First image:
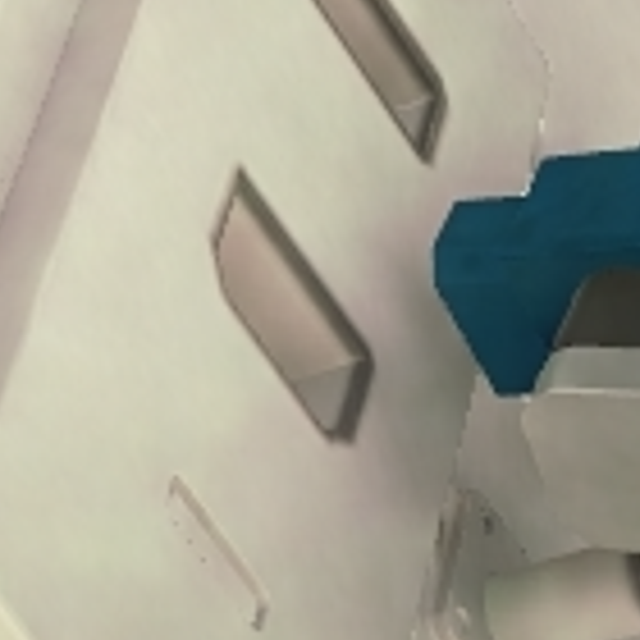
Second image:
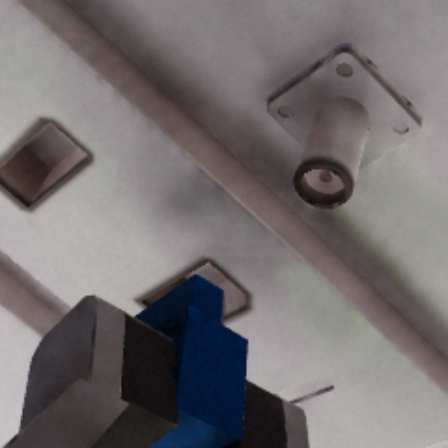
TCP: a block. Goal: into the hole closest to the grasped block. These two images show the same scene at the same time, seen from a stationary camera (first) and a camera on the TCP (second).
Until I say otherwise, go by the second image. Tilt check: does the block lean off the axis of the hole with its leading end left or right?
left

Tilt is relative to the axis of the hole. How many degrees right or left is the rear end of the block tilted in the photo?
13° right.

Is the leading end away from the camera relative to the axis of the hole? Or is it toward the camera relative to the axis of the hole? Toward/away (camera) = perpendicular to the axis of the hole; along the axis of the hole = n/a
toward

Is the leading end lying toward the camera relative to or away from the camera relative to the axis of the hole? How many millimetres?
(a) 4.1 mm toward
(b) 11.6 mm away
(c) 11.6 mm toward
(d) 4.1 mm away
c

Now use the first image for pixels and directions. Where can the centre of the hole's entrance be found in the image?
x=291, y=315

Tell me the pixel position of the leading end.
x=480, y=308

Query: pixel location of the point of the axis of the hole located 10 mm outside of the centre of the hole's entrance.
x=398, y=279

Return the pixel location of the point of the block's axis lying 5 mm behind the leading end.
x=533, y=303

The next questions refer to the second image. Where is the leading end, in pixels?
x=181, y=307

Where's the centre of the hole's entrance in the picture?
x=196, y=303

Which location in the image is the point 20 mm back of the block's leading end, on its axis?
x=168, y=414

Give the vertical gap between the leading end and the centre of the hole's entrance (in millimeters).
10.9 mm

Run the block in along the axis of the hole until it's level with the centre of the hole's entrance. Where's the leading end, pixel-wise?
x=202, y=259

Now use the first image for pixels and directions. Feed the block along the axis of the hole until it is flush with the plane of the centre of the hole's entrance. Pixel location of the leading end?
x=366, y=345
